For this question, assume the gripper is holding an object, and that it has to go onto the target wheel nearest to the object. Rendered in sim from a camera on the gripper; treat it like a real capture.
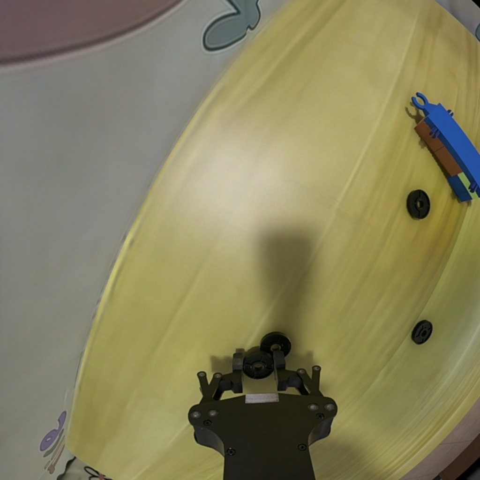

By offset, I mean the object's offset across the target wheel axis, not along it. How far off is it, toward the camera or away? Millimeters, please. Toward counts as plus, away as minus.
-9.7 mm
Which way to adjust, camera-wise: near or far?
Near.
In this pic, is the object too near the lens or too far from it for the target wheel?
Too far
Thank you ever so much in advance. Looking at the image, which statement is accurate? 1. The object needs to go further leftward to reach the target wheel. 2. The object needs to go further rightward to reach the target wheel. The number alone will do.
2
